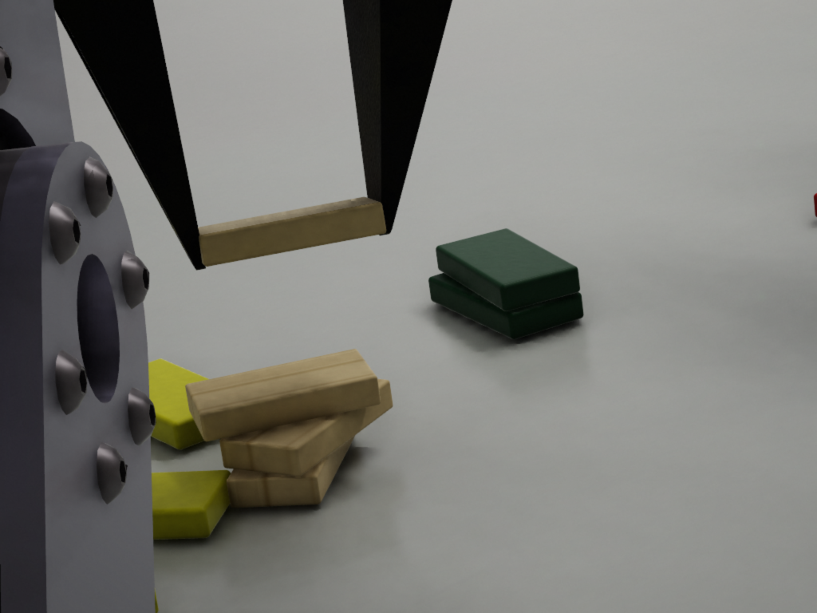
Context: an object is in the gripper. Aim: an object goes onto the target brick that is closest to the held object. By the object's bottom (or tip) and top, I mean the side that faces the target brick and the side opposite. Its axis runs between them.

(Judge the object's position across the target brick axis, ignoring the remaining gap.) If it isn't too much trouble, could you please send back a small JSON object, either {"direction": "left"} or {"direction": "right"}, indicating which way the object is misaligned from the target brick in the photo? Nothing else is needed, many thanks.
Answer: {"direction": "right"}
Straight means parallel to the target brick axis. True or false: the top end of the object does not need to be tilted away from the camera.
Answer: True
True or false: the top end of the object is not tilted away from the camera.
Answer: False
